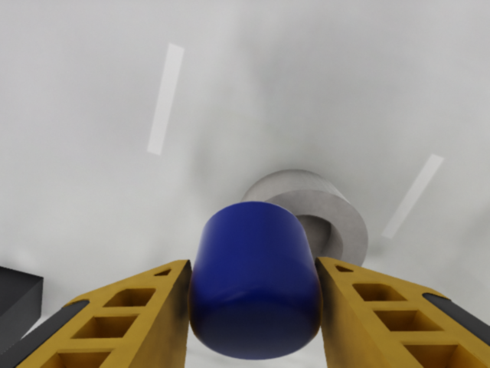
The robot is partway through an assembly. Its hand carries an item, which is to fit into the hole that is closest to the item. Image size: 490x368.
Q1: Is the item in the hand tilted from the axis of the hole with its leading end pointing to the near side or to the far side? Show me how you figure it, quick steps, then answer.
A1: If it were straight, the item would be seen about 34° from end-on
It's seen about 45° from end-on
Its tail end leans 45 - 34 = 11° to the far side, so its leading end points to the near side
Answer: near side
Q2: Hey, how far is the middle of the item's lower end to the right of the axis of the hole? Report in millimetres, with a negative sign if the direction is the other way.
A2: -21.1
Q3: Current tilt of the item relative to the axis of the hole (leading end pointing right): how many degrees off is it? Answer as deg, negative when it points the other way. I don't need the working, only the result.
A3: 3
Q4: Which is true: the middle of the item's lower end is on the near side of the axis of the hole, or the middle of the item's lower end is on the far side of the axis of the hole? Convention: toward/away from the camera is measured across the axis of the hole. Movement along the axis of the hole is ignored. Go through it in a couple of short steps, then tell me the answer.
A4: Leading end at (252, 240), hole at (301, 251)
Gap along the axis ≈ 20.3 mm
Pushed straight in, it lands at (251, 217)
Its miss has a component of 43.9 px to the near side
Scale that way ≈ 1.65 px/mm
Offset = 43.9 / 1.65 = 26.6 mm
Answer: near side
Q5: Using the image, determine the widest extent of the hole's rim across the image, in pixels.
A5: 84
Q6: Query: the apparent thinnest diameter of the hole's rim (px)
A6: 69
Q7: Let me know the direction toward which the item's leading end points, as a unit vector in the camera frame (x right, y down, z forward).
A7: [0.01, -0.53, 0.85]
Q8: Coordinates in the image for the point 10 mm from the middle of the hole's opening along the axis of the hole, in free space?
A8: (305, 264)
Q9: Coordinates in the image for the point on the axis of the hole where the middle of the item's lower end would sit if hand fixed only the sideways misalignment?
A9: (310, 279)
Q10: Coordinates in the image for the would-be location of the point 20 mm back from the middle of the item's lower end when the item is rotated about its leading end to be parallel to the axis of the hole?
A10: (254, 272)
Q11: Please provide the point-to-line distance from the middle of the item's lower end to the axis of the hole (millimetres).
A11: 33.9
